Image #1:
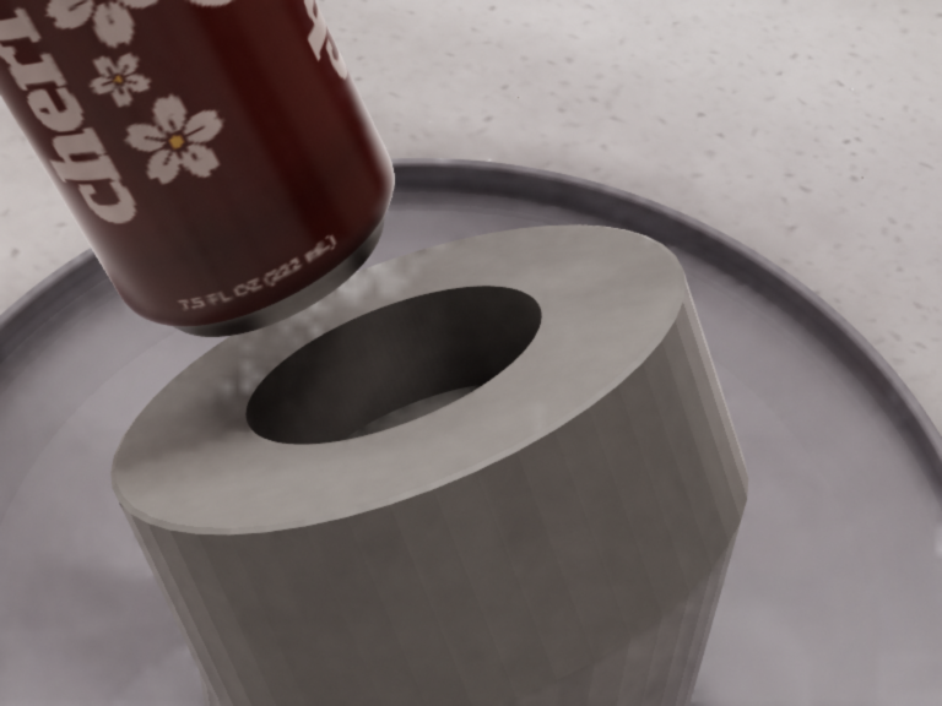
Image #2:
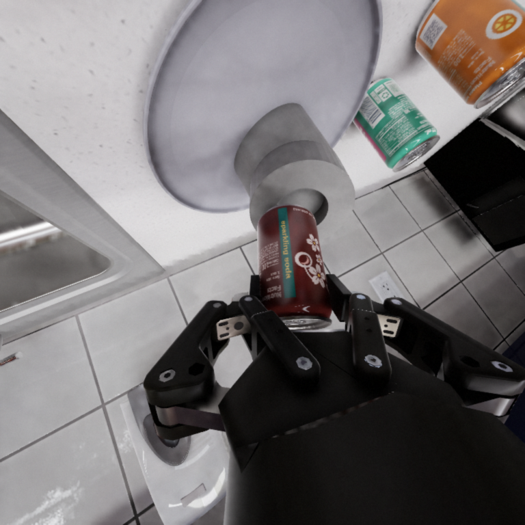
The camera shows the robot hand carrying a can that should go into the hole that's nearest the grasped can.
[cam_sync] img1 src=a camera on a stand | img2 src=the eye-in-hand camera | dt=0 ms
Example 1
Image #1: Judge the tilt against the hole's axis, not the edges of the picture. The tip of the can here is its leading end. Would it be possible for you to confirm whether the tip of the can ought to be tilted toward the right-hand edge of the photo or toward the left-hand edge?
It ought to be tilted toward the left-hand edge.

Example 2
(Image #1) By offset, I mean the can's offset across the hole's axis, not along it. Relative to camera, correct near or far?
Near

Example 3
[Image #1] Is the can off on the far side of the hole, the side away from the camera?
Yes

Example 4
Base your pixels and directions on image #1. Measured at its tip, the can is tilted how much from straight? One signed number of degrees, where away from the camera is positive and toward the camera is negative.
+9.3°

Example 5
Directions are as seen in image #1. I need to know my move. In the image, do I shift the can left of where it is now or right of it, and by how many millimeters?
Right of it, 13.6 mm
